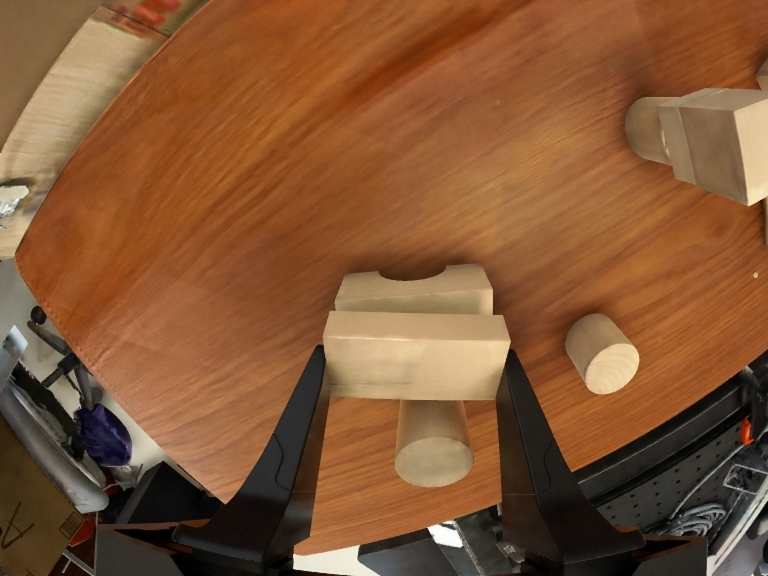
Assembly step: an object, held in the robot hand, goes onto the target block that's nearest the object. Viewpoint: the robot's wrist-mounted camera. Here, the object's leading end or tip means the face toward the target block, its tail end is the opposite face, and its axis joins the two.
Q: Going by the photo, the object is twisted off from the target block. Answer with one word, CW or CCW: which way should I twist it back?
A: CCW
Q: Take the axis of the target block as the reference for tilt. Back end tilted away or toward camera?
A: away
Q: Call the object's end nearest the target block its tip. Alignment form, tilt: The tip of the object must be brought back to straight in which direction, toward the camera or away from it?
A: The tip must be brought back 9° away from the camera.
